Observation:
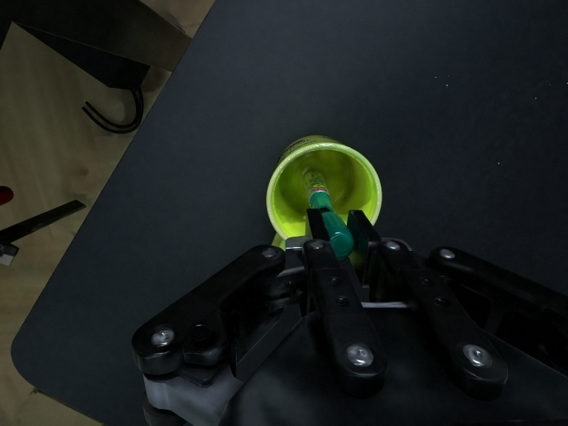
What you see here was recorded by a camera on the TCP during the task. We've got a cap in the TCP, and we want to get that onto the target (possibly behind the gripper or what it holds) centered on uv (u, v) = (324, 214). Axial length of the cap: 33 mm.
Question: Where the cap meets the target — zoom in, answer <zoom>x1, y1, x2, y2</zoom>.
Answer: <zoom>260, 170, 370, 280</zoom>
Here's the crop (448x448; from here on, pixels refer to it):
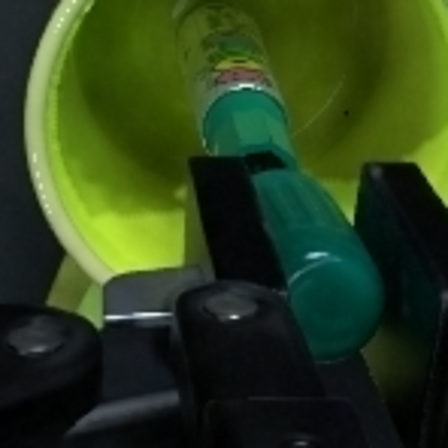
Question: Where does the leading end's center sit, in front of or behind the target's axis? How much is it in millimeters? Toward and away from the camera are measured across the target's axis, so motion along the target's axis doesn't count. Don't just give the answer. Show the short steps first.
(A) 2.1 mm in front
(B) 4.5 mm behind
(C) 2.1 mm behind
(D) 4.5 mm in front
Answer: Leading end at (277, 231), target at (261, 179)
Gap along the axis ≈ 36.6 mm
Pushed straight on, it lands at (252, 154)
Its miss has a component of 26.5 px toward the viewer
Scale that way ≈ 5.87 px/mm
Offset = 26.5 / 5.87 = 4.5 mm
Answer: D
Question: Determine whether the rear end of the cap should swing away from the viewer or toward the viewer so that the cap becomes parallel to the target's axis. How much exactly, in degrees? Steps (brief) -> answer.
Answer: If it were straight, the cap would be seen about 21° from end-on
It's seen about 18° from end-on
Its rear end leans 21 - 18 = 3° toward the viewer, so its leading end points away from the viewer
Answer: away, 3°
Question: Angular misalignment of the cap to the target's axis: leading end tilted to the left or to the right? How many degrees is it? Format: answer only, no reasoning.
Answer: left, 4°
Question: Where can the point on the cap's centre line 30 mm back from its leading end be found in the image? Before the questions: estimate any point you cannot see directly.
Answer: (318, 301)
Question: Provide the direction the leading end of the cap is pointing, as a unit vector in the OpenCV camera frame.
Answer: [-0.03, -0.22, 0.97]
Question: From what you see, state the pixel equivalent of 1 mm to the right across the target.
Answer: 6.2
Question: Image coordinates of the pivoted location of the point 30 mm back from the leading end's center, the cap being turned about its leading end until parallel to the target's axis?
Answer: (305, 320)
